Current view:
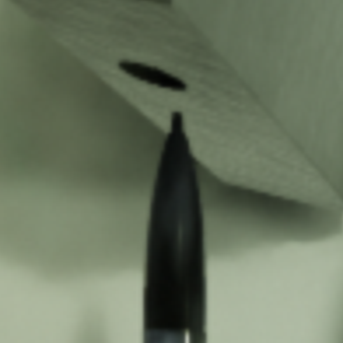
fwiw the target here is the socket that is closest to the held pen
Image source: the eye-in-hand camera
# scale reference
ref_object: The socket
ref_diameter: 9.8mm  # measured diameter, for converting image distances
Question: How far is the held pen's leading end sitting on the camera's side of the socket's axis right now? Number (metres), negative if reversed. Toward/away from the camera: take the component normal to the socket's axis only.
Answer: 0.0095

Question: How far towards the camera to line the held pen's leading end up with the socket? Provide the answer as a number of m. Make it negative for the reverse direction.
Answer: -0.0095

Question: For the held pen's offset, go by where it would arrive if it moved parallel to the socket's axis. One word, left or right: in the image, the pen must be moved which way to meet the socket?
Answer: left

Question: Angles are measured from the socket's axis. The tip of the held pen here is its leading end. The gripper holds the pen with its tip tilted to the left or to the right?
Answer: The tip is tilted to the left.

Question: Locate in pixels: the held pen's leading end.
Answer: (177, 113)

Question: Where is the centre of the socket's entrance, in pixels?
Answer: (152, 76)

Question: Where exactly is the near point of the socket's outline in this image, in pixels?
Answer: (154, 67)

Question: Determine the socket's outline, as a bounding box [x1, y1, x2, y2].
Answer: [117, 61, 186, 90]

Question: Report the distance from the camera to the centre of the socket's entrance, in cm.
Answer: 18.6 cm

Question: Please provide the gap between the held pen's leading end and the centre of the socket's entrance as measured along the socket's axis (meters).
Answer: 0.0057 m

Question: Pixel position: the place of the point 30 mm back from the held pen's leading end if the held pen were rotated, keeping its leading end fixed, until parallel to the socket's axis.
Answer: (114, 333)

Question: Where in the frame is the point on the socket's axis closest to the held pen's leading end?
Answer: (141, 115)

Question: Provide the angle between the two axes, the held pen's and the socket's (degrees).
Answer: 15 degrees
